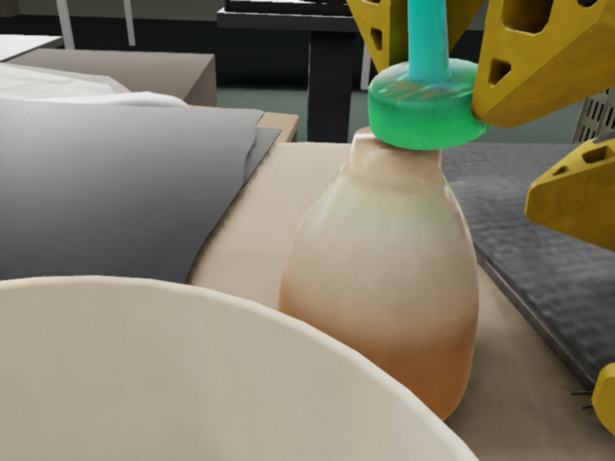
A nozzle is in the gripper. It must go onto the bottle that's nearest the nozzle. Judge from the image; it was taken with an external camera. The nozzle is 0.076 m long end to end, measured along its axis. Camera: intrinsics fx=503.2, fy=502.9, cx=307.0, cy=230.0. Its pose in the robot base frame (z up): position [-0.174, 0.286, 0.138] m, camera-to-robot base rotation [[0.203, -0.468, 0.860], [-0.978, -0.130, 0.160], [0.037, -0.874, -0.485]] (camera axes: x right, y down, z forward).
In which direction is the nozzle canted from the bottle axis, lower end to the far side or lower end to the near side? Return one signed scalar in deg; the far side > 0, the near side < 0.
11

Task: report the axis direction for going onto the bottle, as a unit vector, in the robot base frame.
[0.00, 0.00, -1.00]

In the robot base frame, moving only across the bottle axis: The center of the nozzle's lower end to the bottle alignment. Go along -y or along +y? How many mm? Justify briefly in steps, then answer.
Move right ≈ -7.9 mm, along [-0.02, -1.00, 0.00]
Move to the far side ≈ 1.3 mm, along [1.00, -0.02, 0.00]
y: -7.9 × -1.0 + 1.3 × -0.02 = 7.9 mm
Final answer: +y, 7.9 mm

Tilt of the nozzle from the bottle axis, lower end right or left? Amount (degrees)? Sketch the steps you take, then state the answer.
Lower end at [428, 122]
20 mm back along its center line: [429, 48]
If it were straight, that would be at [441, 44]
The difference has a component of 11.3 px left
At about 4.12 px/mm, that's 11.3 / 4.12 = 2.7 mm
Its rear end leans asin(2.7 / 20) = 8° that way, so its lower end points right
Final answer: right, 8°

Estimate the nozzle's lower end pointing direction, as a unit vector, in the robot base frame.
[0.18, -0.14, -0.97]

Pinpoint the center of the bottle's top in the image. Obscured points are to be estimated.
[397, 137]

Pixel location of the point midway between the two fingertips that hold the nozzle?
[443, 106]

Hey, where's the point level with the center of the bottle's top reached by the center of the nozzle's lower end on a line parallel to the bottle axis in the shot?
[425, 142]
